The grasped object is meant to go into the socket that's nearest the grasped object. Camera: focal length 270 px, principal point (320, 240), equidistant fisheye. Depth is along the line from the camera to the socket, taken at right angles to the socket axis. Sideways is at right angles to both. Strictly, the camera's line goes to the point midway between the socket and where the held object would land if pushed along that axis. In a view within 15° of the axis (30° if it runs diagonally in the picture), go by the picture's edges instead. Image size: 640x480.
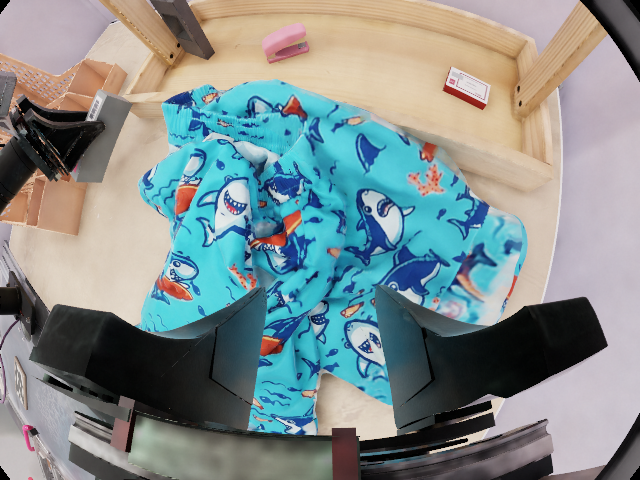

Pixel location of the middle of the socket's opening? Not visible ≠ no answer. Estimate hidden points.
(176, 27)
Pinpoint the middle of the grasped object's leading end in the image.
(115, 96)
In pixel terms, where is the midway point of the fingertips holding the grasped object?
(95, 113)
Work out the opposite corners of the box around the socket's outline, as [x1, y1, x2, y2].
[161, 13, 191, 41]
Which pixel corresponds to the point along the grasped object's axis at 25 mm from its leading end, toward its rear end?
(107, 112)
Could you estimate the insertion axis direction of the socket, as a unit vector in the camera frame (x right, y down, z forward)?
[0.56, -0.83, 0.03]
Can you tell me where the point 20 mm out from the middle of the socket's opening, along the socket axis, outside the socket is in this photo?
(167, 36)
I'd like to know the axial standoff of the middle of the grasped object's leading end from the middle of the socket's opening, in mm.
128
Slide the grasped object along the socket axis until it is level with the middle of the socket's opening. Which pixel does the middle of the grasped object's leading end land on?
(175, 27)
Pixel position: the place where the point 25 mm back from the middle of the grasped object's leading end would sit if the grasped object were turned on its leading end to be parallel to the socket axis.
(105, 111)
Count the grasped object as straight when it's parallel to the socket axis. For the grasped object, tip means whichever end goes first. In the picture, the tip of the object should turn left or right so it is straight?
right
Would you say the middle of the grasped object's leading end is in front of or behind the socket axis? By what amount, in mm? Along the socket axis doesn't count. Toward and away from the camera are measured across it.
Unclear from this view: probably between 6 mm in front and 12 mm behind. A closer look or another angle would help.
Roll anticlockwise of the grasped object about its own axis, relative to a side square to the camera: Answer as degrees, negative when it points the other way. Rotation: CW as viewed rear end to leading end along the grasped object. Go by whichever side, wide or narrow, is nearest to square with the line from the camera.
-33.1
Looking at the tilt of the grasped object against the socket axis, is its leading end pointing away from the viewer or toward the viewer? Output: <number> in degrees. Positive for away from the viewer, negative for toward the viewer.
-8.7
